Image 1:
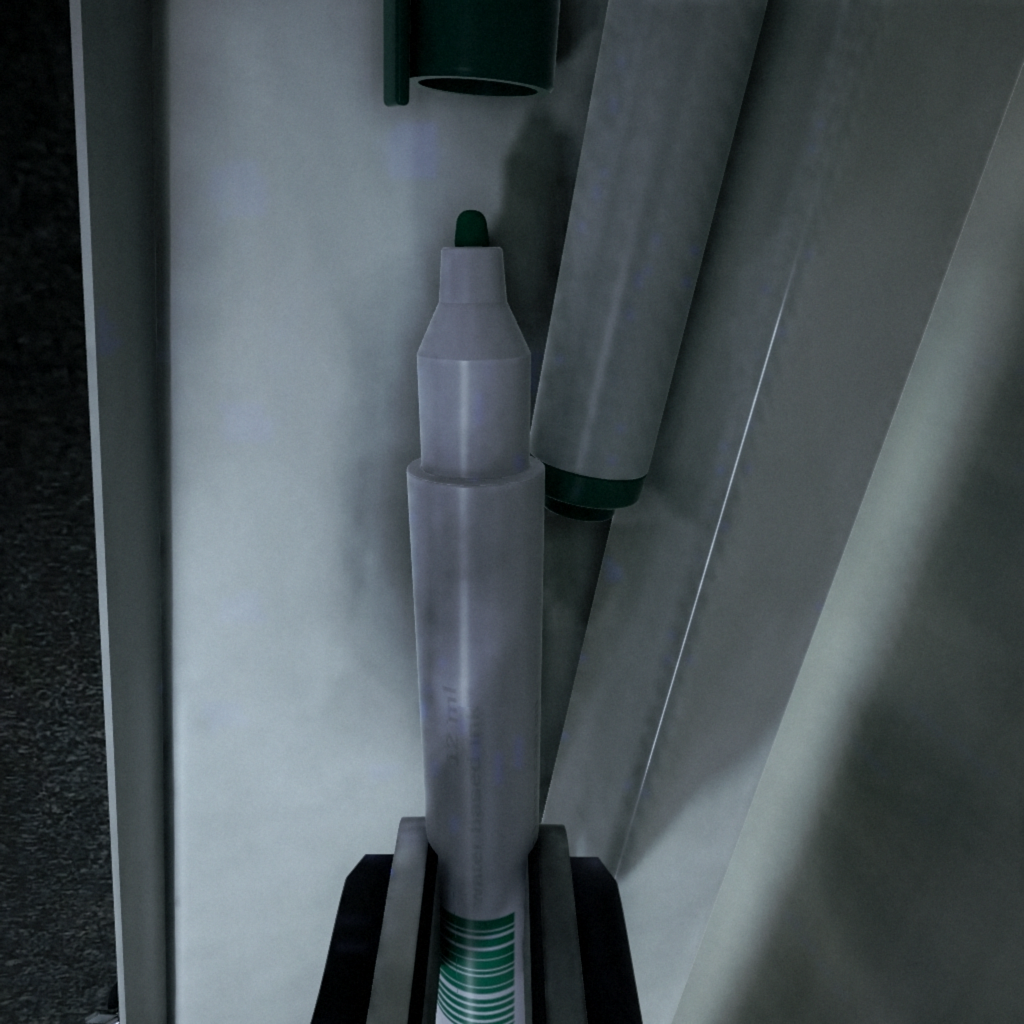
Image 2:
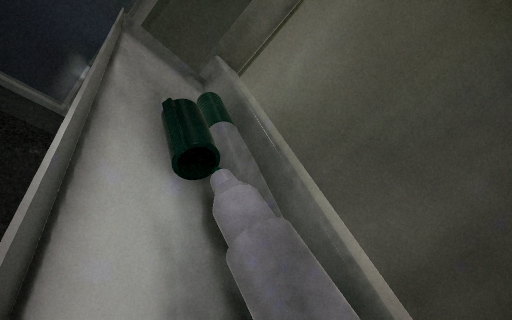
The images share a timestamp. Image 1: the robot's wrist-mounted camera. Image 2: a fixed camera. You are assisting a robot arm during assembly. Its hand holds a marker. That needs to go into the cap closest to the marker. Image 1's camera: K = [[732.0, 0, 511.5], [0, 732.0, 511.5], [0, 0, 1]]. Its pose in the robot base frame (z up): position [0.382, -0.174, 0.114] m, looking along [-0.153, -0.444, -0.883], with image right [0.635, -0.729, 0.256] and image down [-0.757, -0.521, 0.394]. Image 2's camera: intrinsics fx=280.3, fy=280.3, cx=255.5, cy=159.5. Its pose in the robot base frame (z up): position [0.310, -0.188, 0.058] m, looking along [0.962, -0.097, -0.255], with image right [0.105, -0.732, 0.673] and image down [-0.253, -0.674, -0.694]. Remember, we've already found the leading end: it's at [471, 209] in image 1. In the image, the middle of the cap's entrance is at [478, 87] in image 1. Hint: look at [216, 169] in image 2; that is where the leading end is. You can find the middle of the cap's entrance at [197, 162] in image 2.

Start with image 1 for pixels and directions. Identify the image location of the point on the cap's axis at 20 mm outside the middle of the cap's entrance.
[470, 268]

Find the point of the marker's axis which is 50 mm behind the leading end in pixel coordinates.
[478, 607]

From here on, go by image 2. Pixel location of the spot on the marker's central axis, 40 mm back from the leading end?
[280, 279]

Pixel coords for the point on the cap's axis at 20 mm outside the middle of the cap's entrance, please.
[210, 203]

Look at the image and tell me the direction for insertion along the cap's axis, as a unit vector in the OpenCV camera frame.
[-0.35, -0.61, 0.70]

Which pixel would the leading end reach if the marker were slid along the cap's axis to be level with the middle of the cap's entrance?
[206, 145]

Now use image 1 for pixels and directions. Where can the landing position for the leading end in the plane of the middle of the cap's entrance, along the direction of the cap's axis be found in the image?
[476, 78]

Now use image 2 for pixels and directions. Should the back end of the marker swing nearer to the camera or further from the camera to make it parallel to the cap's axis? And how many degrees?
Further, 1.1 degrees

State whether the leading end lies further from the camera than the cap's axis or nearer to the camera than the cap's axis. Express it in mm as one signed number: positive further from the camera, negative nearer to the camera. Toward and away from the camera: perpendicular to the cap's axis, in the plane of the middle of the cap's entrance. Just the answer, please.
-5.9

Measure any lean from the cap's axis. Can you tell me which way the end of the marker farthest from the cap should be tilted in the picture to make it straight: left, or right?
Left

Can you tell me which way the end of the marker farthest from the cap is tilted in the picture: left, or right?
Right
